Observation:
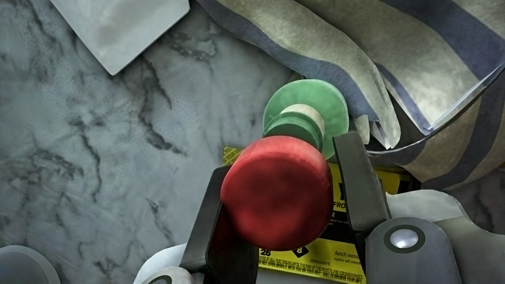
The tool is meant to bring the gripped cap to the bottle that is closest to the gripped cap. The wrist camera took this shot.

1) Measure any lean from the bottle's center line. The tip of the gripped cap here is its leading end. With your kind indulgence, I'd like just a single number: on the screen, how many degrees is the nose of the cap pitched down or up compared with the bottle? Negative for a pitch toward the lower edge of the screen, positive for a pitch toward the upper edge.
+7°

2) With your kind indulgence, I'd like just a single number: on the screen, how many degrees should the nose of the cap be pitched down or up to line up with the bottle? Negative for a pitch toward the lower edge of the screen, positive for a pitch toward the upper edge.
-7°
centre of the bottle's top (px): (288, 152)
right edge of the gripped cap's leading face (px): (332, 185)
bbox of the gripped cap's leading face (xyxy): [232, 135, 332, 225]
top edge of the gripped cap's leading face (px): (281, 133)
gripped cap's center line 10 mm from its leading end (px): (276, 199)
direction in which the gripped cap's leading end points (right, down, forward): [0.18, -0.30, 0.94]

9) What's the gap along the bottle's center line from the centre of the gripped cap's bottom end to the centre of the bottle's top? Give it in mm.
Unclear from nearly end-on: about 26 to 40 mm. A look from the side would help.
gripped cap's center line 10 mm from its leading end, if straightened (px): (277, 194)
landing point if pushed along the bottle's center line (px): (289, 153)
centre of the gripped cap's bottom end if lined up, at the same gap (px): (279, 181)
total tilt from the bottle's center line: 7°
